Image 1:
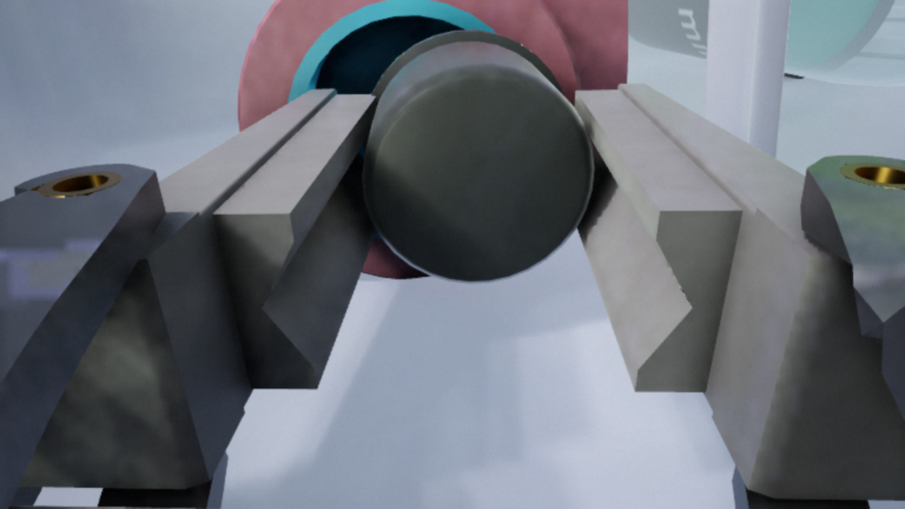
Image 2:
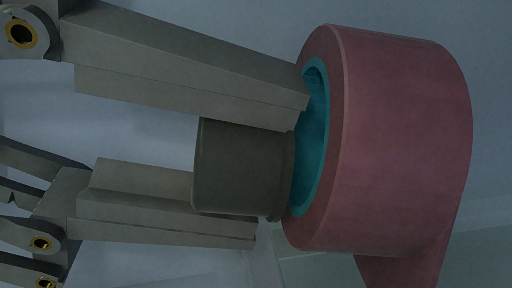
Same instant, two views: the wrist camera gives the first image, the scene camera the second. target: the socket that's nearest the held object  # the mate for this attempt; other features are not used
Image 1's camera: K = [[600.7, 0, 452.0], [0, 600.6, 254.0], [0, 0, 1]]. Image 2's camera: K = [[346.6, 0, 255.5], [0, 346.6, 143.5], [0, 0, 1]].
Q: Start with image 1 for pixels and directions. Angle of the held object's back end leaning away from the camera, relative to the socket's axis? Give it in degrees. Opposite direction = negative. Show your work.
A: If it were straight, the held object would be seen about 17° from end-on
It's seen about 17° from end-on
Its back end leans 17 - 17 = 0°
Answer: 0
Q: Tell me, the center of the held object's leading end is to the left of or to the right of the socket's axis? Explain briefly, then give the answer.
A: Leading end at (466, 137), socket at (413, 132)
Gap along the axis ≈ 4.7 mm
Pushed straight in, it lands at (465, 130)
Its miss has a component of 52.0 px to the right
Scale that way ≈ 5.19 px/mm
Offset = 52.0 / 5.19 = 10.0 mm
Answer: right
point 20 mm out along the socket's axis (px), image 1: (411, 167)
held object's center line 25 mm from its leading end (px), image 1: (479, 185)
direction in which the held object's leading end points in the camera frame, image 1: [-0.06, -0.46, 0.89]
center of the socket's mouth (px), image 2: (301, 136)
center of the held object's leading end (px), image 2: (279, 161)
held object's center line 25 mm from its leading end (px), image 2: (199, 153)
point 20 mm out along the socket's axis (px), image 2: (235, 129)
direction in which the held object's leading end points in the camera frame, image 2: [0.99, 0.10, 0.13]
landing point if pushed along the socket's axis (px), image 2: (293, 163)
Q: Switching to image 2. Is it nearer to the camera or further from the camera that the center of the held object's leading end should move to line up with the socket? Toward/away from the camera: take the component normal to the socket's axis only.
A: nearer
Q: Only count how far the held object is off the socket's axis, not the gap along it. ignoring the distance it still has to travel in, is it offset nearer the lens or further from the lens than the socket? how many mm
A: further from the lens, 5.4 mm
